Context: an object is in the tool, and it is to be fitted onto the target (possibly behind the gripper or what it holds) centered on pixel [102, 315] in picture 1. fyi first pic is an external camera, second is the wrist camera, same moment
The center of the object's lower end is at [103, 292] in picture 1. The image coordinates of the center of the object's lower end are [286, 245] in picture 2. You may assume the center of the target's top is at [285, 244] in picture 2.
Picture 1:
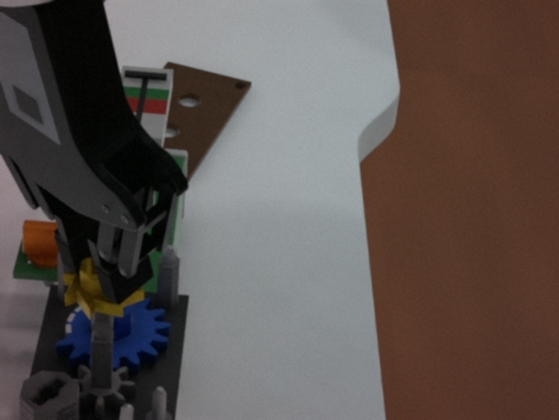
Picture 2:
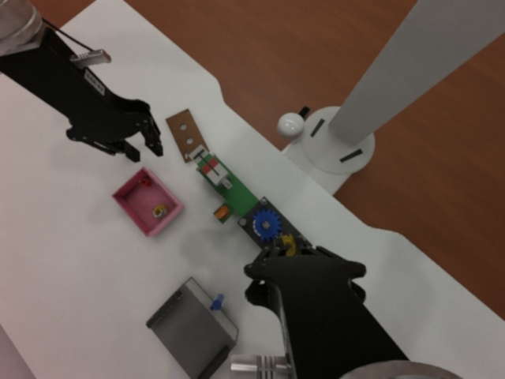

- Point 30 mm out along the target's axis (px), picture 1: [103, 254]
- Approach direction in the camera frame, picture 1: [-0.08, 0.79, 0.60]
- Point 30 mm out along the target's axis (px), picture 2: [289, 248]
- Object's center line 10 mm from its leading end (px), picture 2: [288, 247]
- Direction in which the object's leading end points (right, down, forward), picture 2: [0.04, 0.11, 0.99]
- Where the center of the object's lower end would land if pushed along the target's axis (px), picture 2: [285, 244]
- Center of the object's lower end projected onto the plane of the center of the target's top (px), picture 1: [103, 315]
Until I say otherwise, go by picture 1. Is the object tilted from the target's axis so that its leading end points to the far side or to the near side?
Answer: Far side
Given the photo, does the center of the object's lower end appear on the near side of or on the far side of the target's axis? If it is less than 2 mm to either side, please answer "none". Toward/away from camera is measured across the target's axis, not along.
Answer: none
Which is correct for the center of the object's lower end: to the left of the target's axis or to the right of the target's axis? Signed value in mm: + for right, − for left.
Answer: 0.4
